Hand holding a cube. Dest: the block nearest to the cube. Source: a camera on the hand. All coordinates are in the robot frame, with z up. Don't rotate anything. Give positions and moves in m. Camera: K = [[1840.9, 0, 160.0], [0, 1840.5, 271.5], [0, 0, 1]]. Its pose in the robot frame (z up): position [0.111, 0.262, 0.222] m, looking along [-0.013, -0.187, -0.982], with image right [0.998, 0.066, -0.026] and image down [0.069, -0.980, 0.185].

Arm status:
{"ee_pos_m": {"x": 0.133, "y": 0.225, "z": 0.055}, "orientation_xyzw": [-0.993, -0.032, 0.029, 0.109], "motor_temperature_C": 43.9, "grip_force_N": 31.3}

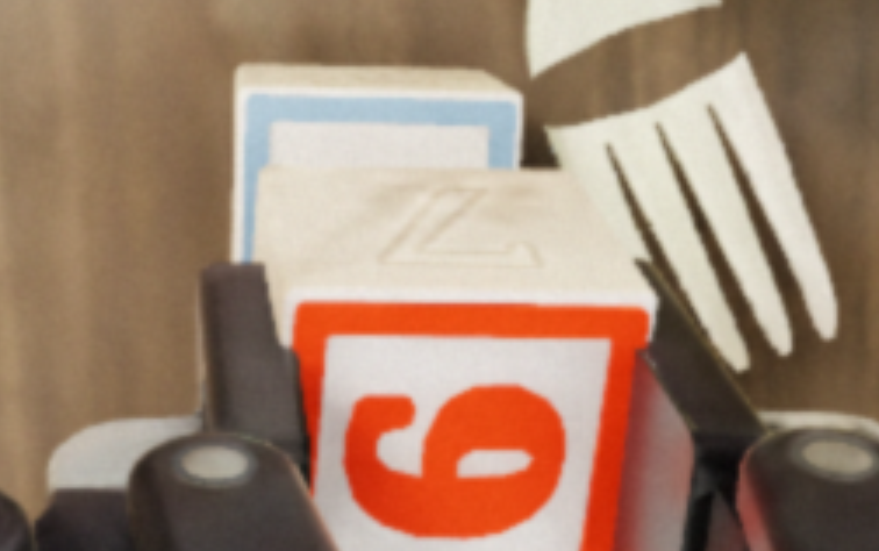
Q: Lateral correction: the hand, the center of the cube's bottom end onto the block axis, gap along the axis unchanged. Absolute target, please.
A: {"x": 0.131, "y": 0.230, "z": 0.055}
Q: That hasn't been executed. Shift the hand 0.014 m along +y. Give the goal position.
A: {"x": 0.133, "y": 0.239, "z": 0.055}
